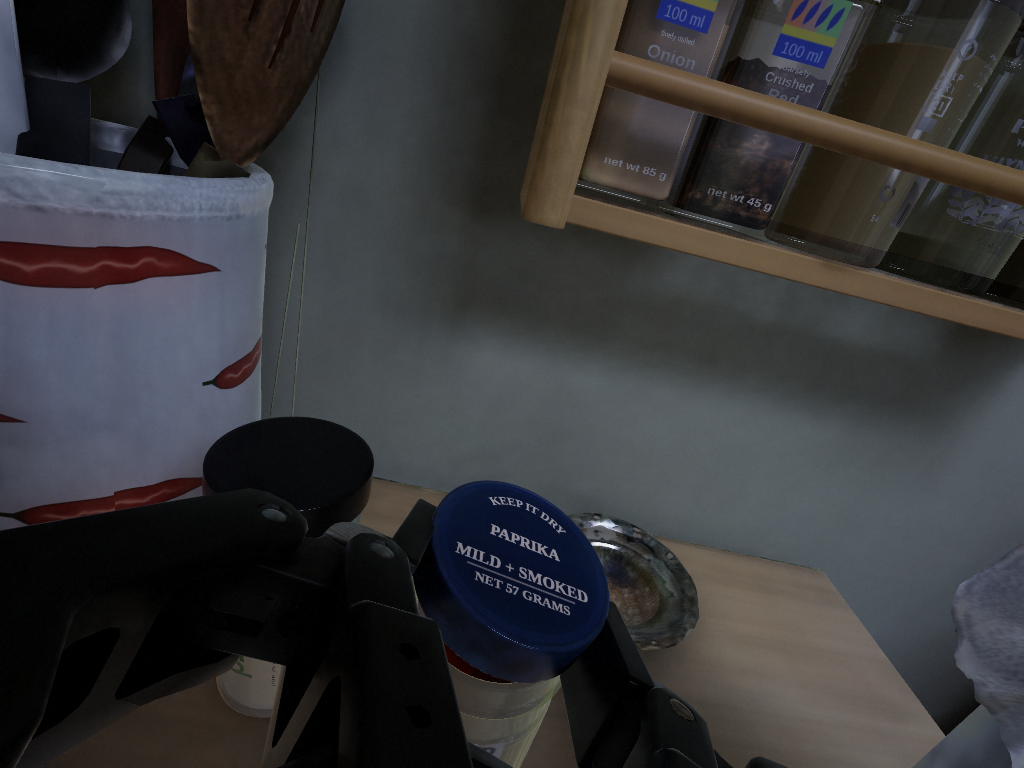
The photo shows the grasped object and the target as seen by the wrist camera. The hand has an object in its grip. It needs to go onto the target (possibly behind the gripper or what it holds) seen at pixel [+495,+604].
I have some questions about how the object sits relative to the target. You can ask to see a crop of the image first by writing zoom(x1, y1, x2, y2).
zoom(380, 398, 750, 768)
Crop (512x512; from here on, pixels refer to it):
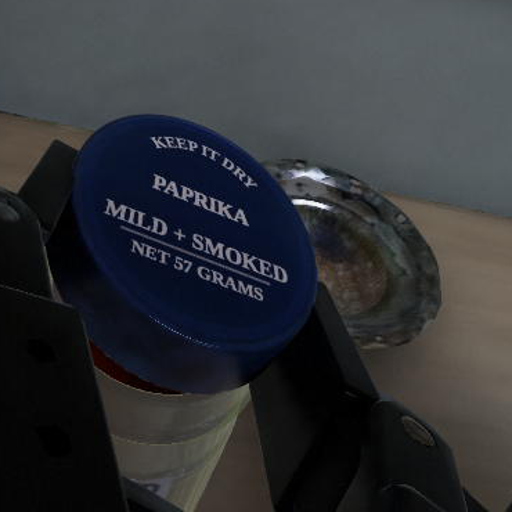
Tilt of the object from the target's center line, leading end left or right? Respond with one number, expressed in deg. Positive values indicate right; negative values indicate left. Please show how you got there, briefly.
Leading end at (170, 254)
10 mm back along its center line: (194, 221)
If it were straight, that would be at (183, 217)
The difference has a component of 11.7 px right
At about 5.43 px/mm, that's 11.7 / 5.43 = 2.2 mm
Its upper end leans asin(2.2 / 10) = 13° that way, so its leading end points left
Answer: -13
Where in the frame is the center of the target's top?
(159, 285)
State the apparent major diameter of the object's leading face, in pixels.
277
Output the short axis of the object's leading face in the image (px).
202
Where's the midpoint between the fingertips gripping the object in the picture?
(166, 248)
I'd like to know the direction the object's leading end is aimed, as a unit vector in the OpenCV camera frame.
[-0.44, 0.79, 0.43]
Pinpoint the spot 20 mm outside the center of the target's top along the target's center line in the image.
(184, 211)
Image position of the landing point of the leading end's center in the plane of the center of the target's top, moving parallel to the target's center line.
(161, 282)
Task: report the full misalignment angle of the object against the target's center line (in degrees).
12
